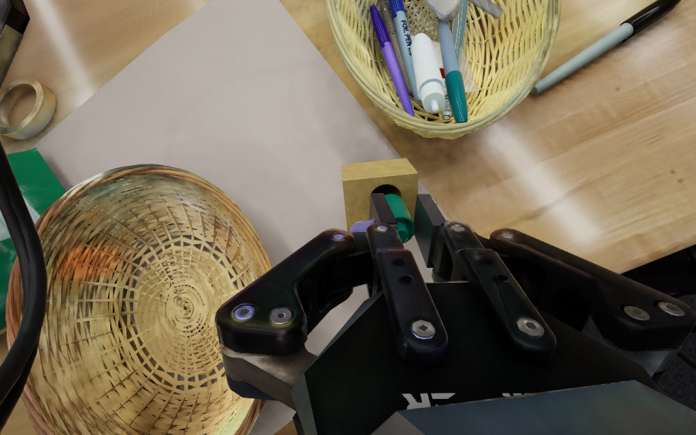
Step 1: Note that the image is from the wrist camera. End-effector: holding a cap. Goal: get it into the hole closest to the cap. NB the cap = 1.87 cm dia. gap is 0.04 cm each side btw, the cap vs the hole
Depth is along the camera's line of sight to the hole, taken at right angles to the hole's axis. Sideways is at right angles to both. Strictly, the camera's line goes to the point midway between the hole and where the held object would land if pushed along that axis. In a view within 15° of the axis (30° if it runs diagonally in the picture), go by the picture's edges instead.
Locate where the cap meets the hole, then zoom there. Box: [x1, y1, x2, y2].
[330, 180, 430, 280]
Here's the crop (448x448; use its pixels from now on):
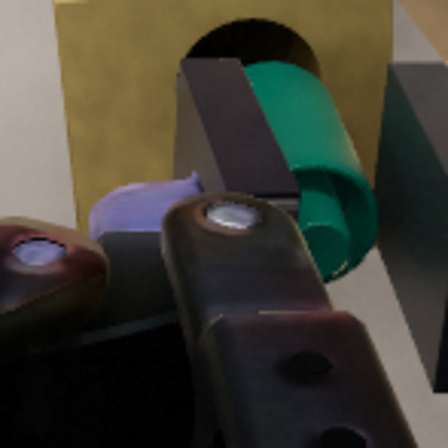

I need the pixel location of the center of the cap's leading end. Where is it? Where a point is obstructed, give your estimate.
[267, 127]

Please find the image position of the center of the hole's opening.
[248, 88]

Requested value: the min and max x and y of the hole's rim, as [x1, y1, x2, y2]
[175, 18, 321, 155]

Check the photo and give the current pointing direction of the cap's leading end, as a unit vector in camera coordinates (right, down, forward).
[-0.04, -0.41, 0.91]

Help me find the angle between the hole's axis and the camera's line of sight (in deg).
23.2

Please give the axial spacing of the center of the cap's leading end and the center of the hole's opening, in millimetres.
0.3

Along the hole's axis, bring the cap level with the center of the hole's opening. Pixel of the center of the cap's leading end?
[267, 126]

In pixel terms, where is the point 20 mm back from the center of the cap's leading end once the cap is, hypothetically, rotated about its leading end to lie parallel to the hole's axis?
[292, 191]

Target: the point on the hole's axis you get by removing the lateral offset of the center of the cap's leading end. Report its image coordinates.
[248, 89]

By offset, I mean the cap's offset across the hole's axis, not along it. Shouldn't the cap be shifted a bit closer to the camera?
Yes

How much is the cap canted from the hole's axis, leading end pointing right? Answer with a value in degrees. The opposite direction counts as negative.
-0.6
